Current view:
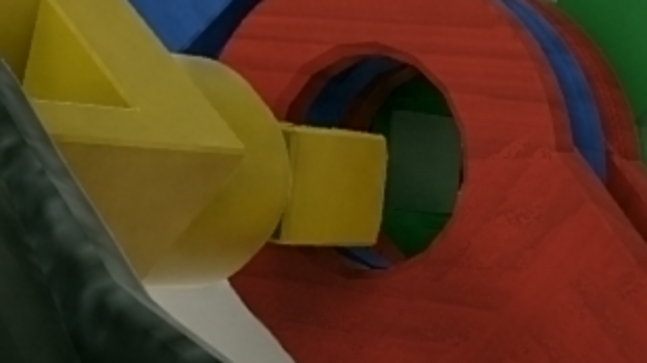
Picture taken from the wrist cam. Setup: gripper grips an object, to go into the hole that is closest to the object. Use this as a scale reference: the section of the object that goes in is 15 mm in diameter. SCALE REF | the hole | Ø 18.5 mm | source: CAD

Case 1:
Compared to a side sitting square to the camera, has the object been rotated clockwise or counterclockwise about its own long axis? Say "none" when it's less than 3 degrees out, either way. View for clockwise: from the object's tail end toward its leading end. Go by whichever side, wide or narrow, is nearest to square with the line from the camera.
clockwise
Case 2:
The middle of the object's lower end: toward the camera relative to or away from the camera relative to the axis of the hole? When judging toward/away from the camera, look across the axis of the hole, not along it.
away
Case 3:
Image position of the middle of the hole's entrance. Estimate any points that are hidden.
[361, 159]
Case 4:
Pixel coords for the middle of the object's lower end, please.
[323, 179]
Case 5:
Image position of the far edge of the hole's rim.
[268, 151]
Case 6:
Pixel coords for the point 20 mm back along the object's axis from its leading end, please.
[181, 170]
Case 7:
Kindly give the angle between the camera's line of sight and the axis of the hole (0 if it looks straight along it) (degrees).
32
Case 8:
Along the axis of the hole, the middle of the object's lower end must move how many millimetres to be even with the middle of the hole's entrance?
3 mm
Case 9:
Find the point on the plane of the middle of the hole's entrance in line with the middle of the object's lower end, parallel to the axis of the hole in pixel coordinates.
[342, 181]
